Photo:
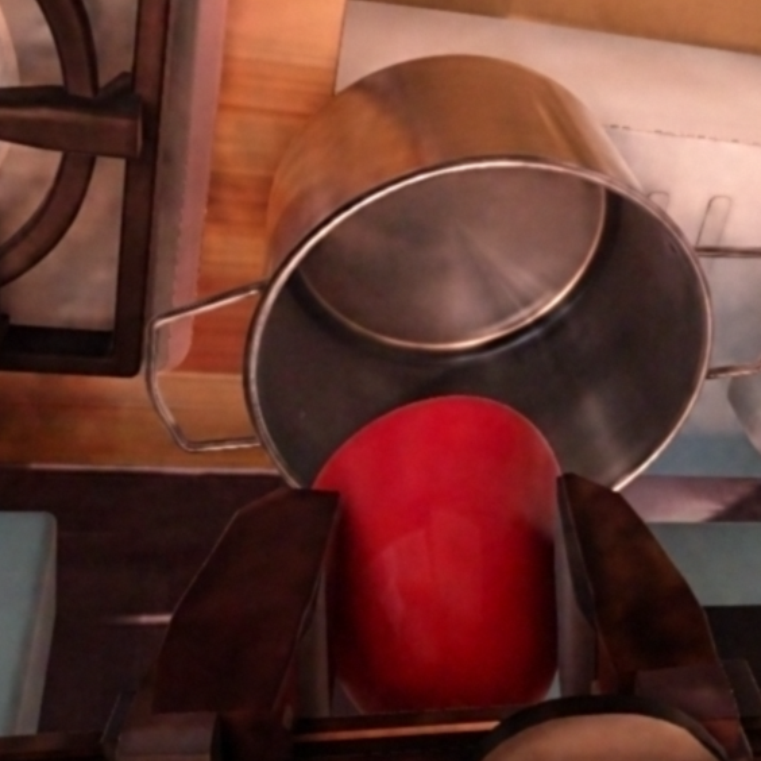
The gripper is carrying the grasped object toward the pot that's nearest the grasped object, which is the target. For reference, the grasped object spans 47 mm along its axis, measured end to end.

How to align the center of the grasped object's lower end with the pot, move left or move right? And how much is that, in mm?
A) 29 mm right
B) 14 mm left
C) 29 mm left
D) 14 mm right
D
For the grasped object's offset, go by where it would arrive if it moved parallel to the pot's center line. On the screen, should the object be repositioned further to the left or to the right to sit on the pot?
It should be repositioned further to the right.
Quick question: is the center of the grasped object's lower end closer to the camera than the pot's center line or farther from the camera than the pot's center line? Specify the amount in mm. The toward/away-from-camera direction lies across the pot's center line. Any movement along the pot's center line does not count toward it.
Closer, 7 mm
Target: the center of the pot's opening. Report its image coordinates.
(489,370)
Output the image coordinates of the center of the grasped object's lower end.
(431,487)
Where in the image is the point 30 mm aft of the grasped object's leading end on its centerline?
(453,642)
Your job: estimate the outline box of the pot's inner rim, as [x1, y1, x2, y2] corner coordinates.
[256, 169, 703, 537]
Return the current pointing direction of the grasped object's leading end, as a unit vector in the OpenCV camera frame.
[-0.20, -0.48, 0.85]
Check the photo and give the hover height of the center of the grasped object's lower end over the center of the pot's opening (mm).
34 mm
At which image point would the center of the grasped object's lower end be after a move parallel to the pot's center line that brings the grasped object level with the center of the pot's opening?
(412,360)
